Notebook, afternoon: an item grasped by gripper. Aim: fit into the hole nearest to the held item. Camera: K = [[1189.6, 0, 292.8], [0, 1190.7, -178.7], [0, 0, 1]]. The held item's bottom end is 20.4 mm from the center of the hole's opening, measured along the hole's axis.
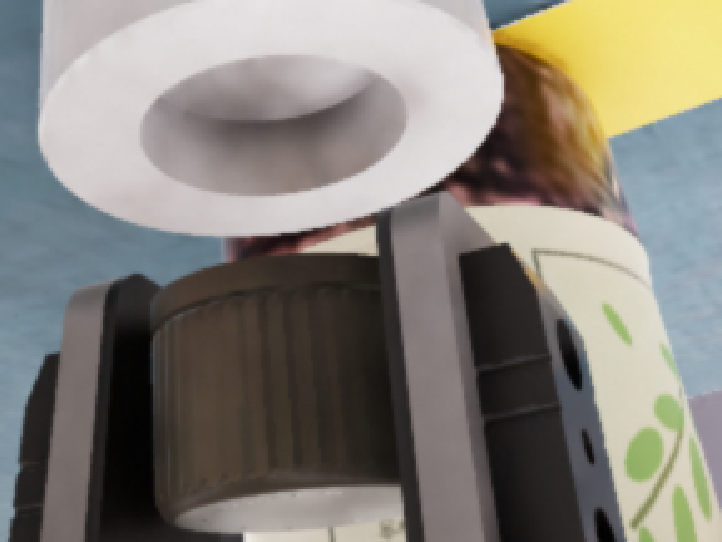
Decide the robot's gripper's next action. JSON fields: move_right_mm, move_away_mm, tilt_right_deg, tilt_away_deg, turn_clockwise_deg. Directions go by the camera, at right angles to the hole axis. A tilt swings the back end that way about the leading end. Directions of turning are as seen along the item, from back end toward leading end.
{"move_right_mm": 0.1, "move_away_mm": 0.4, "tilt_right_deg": 2, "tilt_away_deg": -7, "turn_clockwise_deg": 0}

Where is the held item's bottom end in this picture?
(293, 299)

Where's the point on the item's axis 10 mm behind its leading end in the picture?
(301, 400)

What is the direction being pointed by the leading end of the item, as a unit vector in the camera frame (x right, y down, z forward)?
[-0.08, -0.79, 0.61]

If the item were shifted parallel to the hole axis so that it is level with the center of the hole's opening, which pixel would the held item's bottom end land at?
(274, 129)

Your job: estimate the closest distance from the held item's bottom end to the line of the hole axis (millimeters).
0.4 mm
